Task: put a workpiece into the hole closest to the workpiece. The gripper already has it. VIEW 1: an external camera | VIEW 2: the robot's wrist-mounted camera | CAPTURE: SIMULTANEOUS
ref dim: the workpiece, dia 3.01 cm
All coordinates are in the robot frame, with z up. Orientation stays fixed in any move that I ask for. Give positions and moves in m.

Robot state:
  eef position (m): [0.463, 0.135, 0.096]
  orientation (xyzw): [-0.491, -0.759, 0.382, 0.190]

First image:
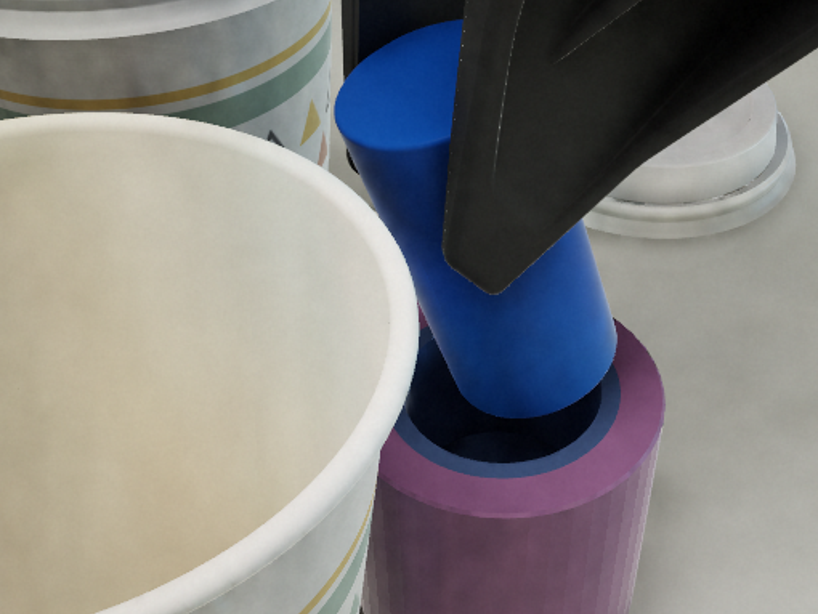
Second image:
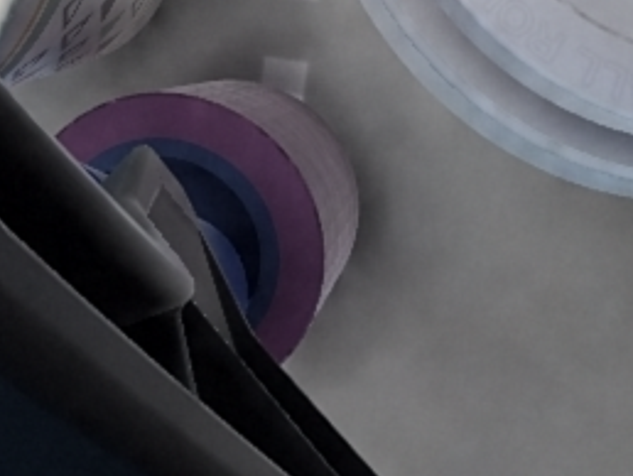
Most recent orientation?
[-0.491, -0.759, 0.382, 0.190]
